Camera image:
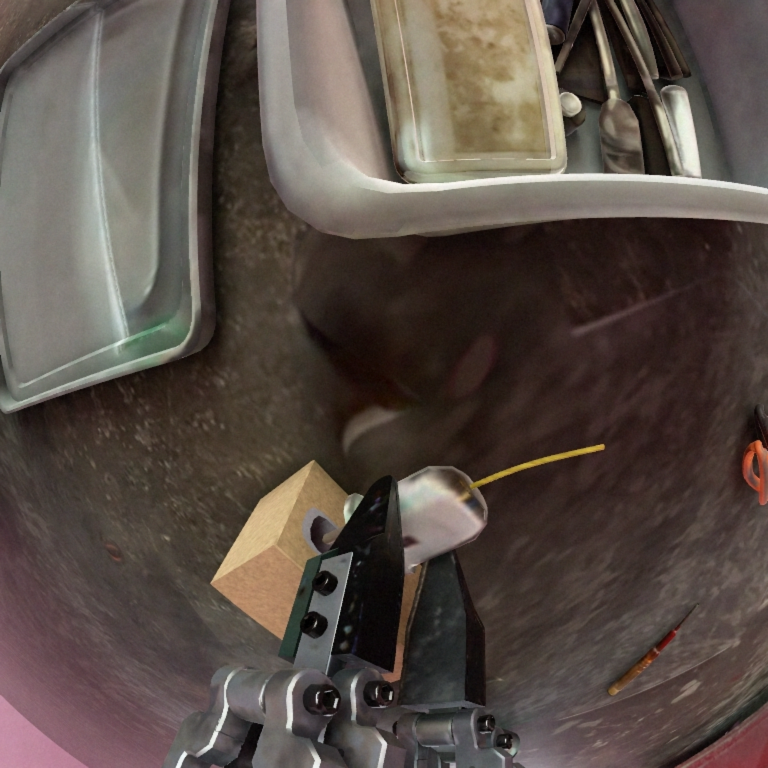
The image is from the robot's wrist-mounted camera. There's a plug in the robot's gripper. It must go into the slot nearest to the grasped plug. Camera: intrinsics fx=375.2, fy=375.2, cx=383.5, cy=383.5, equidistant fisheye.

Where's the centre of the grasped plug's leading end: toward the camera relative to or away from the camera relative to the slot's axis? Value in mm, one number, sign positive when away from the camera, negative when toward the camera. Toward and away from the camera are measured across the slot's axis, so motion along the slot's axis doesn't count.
-14.1

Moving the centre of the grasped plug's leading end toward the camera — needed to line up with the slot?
no

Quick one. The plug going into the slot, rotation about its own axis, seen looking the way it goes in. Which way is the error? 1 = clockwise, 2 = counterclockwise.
2

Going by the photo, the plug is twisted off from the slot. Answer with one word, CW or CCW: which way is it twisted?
CCW

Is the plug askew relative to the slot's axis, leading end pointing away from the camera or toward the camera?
away

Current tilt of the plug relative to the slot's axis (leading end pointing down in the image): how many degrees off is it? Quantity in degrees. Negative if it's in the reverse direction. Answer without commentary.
-7

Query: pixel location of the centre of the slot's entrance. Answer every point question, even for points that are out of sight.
(348, 558)

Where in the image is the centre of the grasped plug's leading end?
(340, 553)

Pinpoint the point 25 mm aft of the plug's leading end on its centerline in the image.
(400, 529)

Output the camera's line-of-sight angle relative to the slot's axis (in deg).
59

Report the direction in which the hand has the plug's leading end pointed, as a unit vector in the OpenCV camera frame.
[-0.81, 0.51, 0.28]

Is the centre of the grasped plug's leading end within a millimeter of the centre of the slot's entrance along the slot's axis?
no

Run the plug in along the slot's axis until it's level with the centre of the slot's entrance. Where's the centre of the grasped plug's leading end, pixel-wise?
(327, 561)

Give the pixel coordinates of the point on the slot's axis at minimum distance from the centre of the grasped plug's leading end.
(361, 550)
